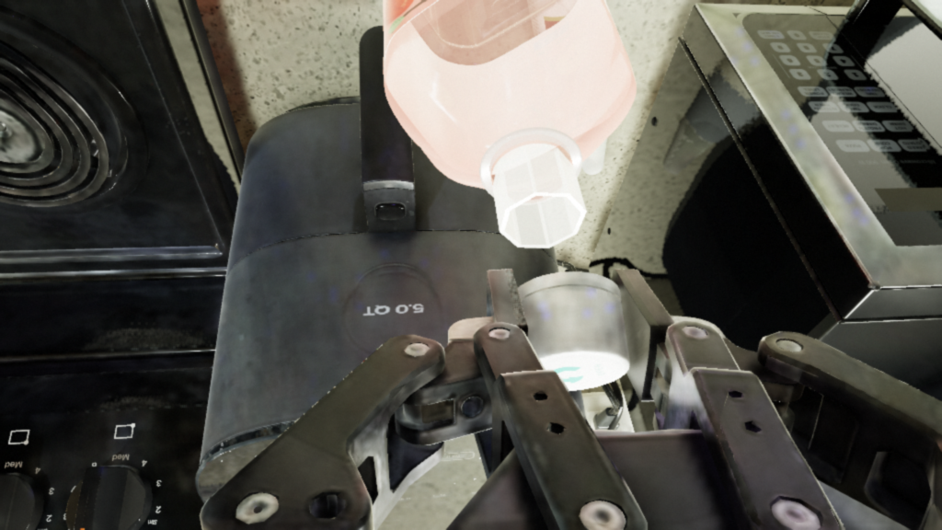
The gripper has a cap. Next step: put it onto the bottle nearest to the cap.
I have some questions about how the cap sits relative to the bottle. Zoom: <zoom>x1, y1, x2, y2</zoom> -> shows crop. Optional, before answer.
<zoom>430, 150, 750, 470</zoom>
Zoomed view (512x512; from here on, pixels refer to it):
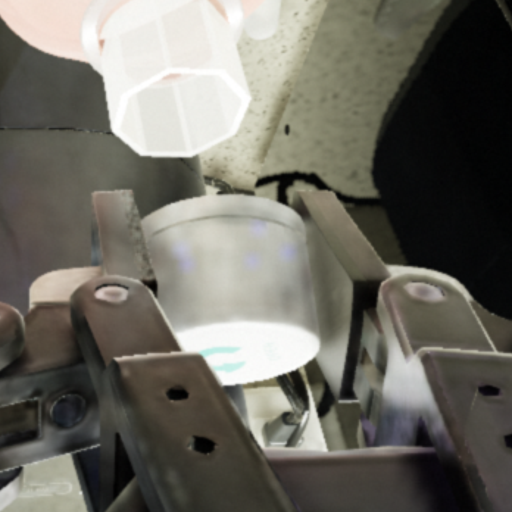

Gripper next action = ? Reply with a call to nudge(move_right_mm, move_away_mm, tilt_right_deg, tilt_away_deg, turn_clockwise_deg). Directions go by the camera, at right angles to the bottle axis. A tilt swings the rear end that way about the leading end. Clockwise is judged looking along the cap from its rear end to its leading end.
nudge(-1.3, -10.2, 6, -5, 0)
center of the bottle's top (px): (180, 115)
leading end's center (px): (216, 236)
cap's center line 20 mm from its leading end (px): (228, 340)
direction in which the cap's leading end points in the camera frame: [-0.02, -0.86, 0.52]
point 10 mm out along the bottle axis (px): (189, 156)
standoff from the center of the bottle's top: 0.0212 m
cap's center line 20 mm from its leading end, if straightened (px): (239, 334)
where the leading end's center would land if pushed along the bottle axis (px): (195, 146)
